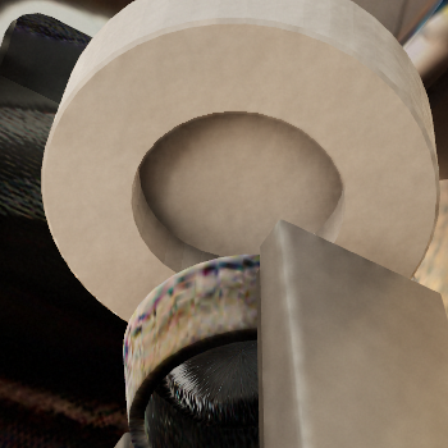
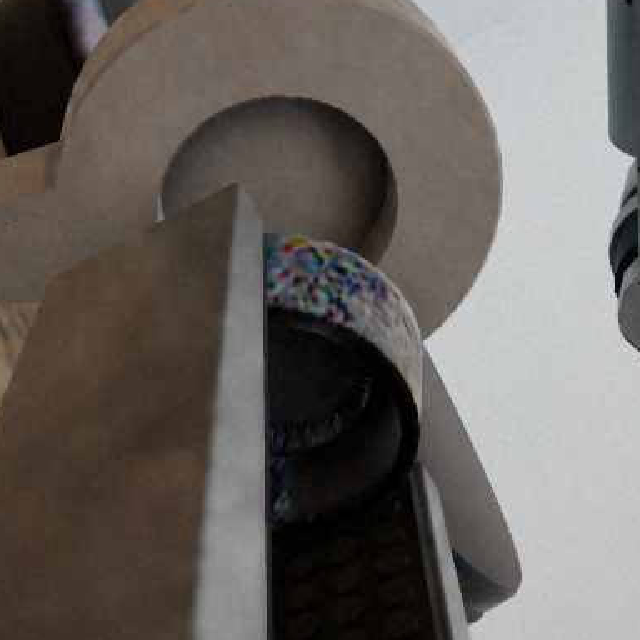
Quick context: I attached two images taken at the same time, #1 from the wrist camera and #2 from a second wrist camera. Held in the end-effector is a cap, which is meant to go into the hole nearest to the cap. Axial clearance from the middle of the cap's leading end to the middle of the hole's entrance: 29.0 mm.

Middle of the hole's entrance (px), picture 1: x=237, y=205
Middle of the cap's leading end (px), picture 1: x=240, y=337
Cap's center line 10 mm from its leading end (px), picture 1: x=249, y=396
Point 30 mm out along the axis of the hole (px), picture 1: x=221, y=338
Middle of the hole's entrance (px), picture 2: x=277, y=211
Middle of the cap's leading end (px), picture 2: x=282, y=345
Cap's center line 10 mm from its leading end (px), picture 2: x=272, y=406
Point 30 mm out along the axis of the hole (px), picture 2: x=298, y=335
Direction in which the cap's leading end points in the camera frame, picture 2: [0.15, -0.58, 0.80]
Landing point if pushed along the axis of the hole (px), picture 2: x=265, y=224
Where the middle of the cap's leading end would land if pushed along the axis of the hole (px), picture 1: x=252, y=209
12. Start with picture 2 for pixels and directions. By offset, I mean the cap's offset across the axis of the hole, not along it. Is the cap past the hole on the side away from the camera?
Yes
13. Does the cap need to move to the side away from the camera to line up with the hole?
No
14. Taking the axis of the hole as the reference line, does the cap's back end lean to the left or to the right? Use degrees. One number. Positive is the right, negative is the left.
-11
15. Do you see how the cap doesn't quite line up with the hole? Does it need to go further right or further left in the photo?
It needs to go further right.
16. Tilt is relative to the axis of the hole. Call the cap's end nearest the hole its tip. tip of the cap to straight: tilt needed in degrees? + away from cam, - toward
+5°
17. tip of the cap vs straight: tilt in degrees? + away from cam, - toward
-5°
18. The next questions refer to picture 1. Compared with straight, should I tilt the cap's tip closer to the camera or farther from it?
Farther from the camera.
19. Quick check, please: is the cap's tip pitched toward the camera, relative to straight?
Yes
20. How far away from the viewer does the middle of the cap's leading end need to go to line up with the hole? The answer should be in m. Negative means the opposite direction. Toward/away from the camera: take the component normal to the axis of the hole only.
0.000
